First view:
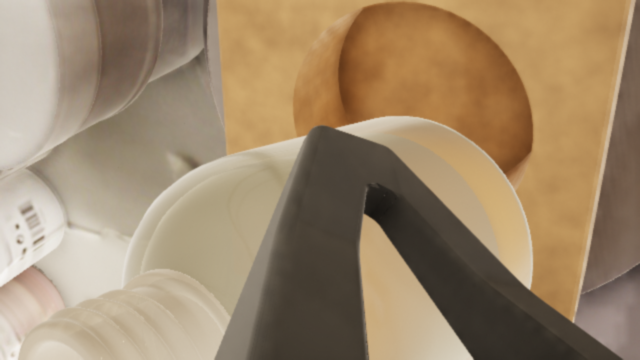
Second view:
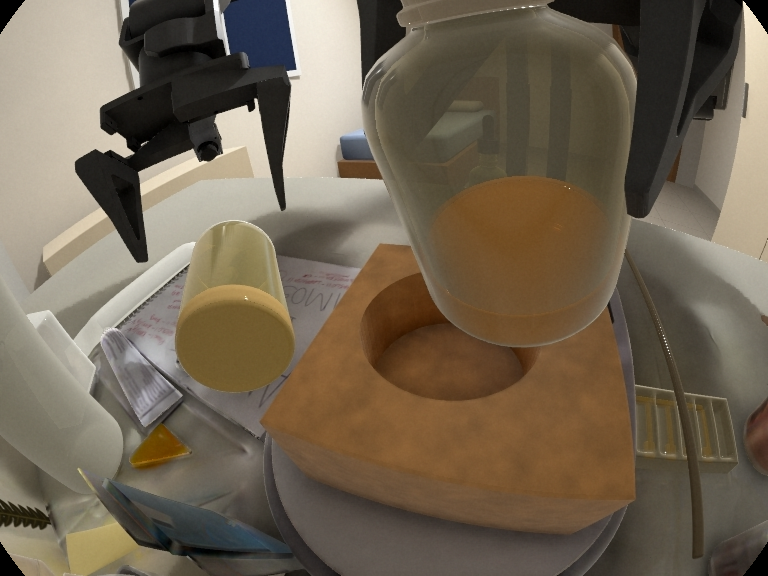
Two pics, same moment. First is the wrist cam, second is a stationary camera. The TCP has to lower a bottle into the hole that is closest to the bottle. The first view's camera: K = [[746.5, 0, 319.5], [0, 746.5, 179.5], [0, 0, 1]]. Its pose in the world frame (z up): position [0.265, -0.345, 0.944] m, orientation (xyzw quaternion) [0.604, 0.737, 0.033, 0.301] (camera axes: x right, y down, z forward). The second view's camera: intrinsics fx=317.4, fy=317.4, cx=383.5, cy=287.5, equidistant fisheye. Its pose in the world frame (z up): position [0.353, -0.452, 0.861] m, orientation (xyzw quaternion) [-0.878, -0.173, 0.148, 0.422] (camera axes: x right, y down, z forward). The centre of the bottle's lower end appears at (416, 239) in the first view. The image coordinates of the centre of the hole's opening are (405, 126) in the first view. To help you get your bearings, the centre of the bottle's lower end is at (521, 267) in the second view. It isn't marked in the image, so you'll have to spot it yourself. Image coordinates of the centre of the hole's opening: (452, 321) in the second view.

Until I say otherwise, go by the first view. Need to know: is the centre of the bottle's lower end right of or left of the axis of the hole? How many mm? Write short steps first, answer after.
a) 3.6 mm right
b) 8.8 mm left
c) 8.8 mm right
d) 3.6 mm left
Leading end at (416, 239), hole at (405, 126)
Gap along the axis ≈ 16.3 mm
Pushed straight in, it lands at (437, 206)
Its miss has a component of 37.7 px right
Scale that way ≈ 4.27 px/mm
Offset = 37.7 / 4.27 = 8.8 mm
Final answer: c
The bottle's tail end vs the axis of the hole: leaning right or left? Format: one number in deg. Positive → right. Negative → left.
-14
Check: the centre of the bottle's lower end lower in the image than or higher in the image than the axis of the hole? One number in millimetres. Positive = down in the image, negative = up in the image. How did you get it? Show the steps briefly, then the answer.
Leading end at (416, 239), hole at (405, 126)
Gap along the axis ≈ 16.3 mm
Pushed straight in, it lands at (437, 206)
Its miss has a component of 73.4 px down in the image
Scale that way ≈ 3.93 px/mm
Offset = 73.4 / 3.93 = 18.7 mm
Final answer: 18.7
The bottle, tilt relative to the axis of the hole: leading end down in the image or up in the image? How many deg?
10 degrees down
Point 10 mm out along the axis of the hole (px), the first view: (390, 142)
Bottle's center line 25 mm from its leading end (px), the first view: (349, 274)
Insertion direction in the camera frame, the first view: [0.40, -0.41, 0.82]
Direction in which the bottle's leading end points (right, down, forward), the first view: [0.61, -0.20, 0.77]
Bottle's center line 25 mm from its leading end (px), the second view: (515, 194)
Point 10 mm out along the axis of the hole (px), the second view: (452, 295)
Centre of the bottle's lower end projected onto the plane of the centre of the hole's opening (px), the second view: (514, 310)
